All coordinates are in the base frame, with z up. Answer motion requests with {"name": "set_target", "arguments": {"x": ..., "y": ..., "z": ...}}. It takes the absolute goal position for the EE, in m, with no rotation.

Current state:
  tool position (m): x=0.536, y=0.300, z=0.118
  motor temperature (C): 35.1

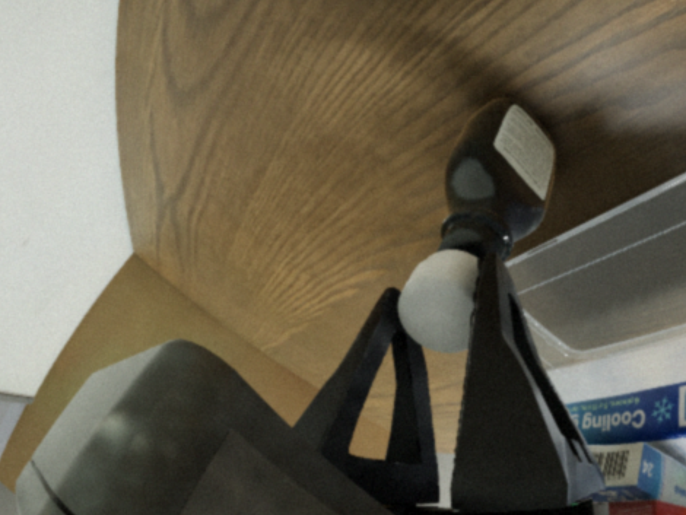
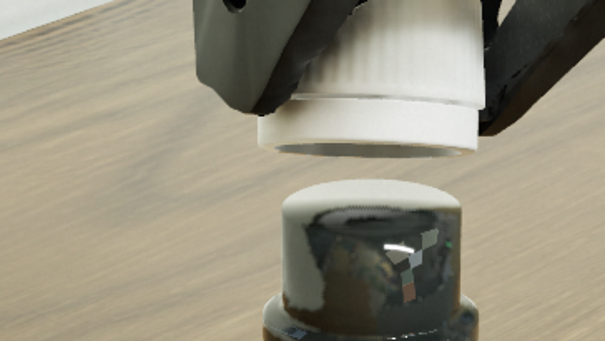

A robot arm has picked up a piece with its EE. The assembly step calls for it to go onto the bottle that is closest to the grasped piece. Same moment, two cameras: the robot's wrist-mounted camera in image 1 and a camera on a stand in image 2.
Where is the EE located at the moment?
x=0.536, y=0.300, z=0.118

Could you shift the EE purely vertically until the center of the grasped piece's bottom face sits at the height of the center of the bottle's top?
{"name": "set_target", "arguments": {"x": 0.536, "y": 0.300, "z": 0.110}}
